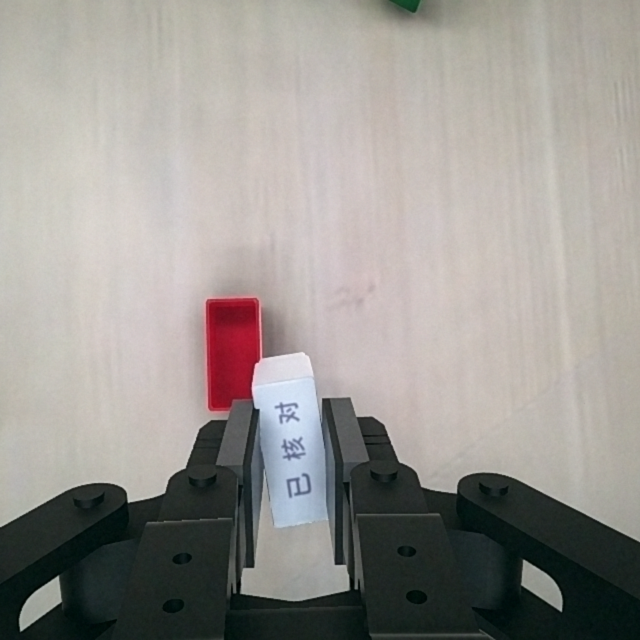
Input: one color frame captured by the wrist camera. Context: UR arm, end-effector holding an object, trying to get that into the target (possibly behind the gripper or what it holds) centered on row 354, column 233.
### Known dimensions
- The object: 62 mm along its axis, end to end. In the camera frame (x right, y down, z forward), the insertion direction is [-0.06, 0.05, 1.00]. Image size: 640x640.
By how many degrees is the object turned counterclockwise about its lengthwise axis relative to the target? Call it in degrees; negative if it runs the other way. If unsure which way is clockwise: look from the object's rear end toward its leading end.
+7

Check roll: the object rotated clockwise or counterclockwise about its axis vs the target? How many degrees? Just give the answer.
7° counterclockwise

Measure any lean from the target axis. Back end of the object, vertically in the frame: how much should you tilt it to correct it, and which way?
5°, up

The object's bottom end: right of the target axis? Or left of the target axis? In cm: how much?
1.86 cm right

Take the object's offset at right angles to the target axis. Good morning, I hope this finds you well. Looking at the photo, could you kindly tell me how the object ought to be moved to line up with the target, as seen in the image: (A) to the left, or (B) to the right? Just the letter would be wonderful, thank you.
A

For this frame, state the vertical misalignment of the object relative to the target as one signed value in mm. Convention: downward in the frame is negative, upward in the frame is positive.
-17.3 mm

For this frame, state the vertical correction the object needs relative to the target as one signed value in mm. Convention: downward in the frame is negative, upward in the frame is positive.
+17.3 mm

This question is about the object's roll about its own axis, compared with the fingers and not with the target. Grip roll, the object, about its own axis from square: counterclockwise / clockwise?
counterclockwise

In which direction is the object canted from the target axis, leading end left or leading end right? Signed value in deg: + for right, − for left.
0

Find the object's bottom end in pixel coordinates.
(290,407)

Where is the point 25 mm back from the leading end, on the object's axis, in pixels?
(291,422)

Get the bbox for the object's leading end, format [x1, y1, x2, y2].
[258, 351, 320, 463]

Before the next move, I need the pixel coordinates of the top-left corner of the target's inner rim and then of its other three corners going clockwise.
(208,301), (255,300), (258,406), (210,408)

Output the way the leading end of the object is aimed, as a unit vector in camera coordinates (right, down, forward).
[-0.06, -0.03, 1.00]

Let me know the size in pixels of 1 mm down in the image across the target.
3.0

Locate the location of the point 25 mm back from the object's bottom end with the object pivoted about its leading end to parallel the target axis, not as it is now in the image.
(291,414)
